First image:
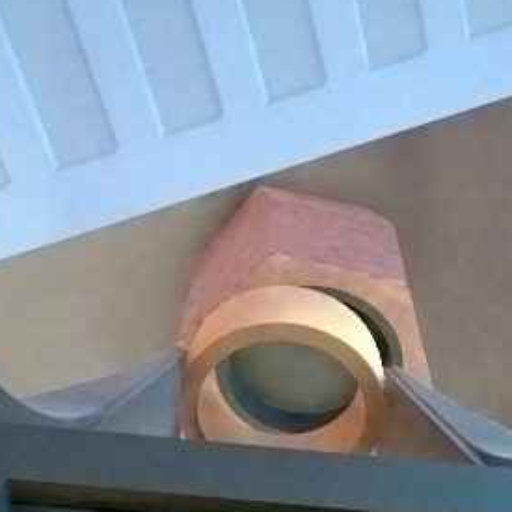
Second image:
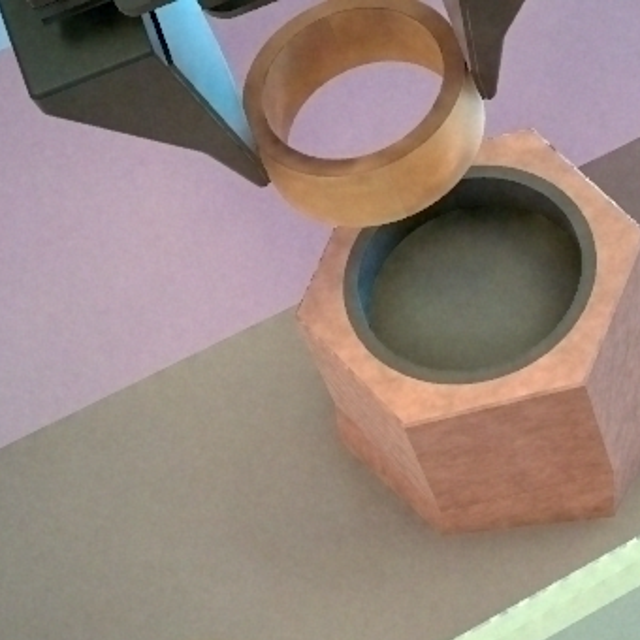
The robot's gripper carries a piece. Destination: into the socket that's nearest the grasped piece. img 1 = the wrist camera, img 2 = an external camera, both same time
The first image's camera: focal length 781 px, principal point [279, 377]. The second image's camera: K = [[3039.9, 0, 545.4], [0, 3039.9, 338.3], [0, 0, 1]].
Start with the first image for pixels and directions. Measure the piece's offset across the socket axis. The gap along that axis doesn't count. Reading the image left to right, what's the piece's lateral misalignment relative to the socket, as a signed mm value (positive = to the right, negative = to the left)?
-5.6 mm
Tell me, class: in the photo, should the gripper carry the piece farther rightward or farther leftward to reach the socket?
It should carry it farther rightward.
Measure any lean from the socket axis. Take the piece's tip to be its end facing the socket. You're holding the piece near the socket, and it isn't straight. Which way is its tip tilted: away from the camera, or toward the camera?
away
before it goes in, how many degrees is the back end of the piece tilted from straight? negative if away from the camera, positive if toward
+2°
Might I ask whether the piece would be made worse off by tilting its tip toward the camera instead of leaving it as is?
No
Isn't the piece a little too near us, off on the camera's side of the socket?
Yes
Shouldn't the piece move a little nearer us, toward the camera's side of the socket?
No
